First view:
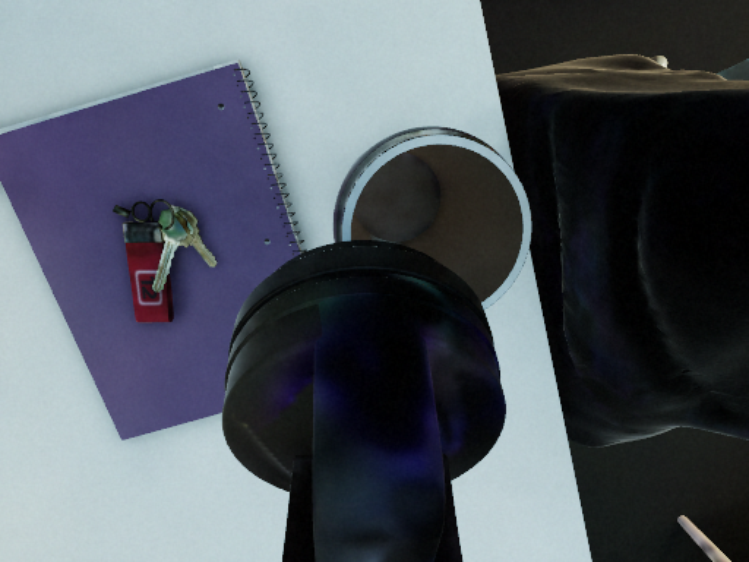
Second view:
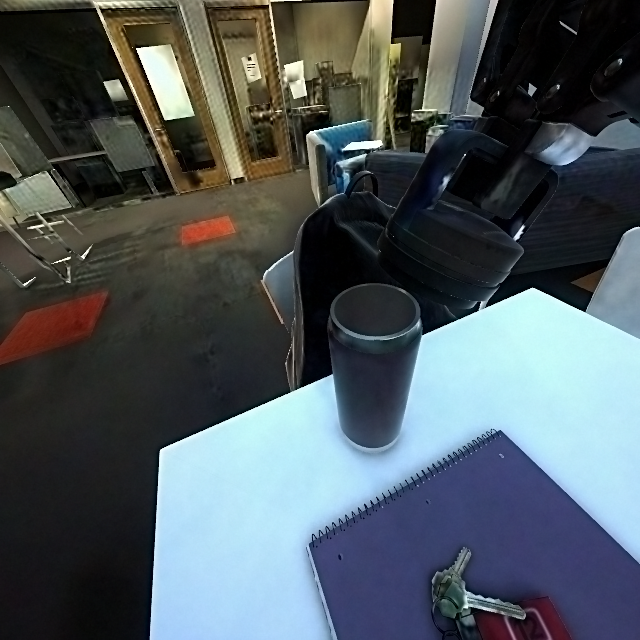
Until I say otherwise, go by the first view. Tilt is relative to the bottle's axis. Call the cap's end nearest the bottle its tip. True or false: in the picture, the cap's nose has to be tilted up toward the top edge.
False
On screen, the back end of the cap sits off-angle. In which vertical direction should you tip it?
Up
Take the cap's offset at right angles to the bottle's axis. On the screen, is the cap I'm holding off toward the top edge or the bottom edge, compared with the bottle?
bottom
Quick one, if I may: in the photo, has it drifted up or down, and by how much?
Down, 24 mm
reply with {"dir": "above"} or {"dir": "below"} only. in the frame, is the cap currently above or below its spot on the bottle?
{"dir": "below"}
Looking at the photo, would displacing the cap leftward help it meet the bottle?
No
